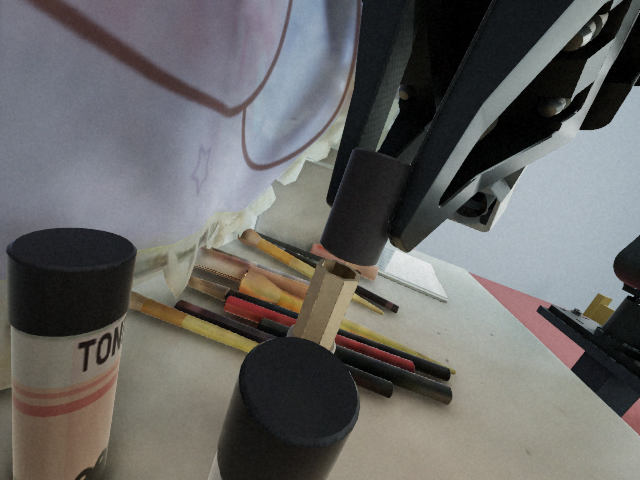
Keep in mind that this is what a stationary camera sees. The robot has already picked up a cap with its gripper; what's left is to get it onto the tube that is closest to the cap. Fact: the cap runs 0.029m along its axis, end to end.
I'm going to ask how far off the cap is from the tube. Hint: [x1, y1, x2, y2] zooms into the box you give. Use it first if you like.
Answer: [260, 160, 430, 330]
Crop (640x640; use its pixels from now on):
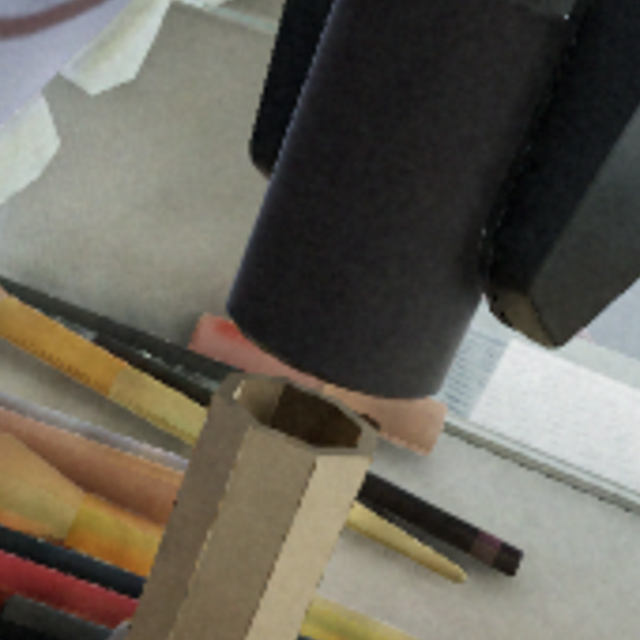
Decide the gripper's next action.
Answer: Shift the cap 1.8 mm toward the camera. Then push it straight on.
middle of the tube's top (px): [299, 412]
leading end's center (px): [331, 349]
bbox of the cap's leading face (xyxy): [223, 301, 439, 405]
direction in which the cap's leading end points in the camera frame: [-0.33, 0.91, 0.27]
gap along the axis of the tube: 5.4 mm
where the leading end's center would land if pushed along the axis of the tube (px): [307, 407]
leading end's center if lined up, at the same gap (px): [323, 353]
